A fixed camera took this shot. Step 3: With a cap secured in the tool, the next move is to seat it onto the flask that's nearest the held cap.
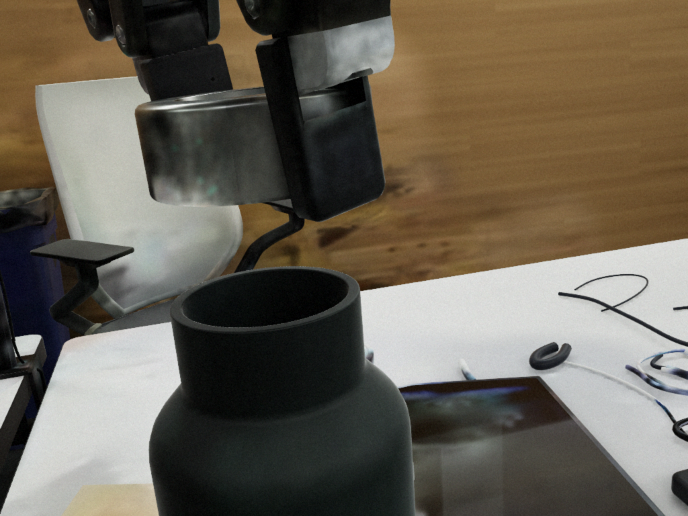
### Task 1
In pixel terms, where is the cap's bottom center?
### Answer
[265, 180]
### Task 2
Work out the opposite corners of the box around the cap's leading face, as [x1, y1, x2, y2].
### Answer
[151, 159, 377, 207]
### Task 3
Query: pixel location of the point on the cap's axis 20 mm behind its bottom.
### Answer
[254, 99]
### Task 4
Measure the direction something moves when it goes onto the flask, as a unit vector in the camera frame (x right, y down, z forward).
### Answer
[0.08, 0.95, 0.29]
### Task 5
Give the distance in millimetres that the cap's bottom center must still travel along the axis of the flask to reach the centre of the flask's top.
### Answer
28.7 mm
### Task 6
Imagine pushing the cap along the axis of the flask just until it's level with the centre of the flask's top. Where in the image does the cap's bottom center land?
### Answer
[277, 287]
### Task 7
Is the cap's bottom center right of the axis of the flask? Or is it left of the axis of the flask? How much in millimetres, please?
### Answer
right, 3.3 mm
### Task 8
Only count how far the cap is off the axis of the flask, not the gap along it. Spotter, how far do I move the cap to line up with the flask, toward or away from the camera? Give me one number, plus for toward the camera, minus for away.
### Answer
+4.0 mm
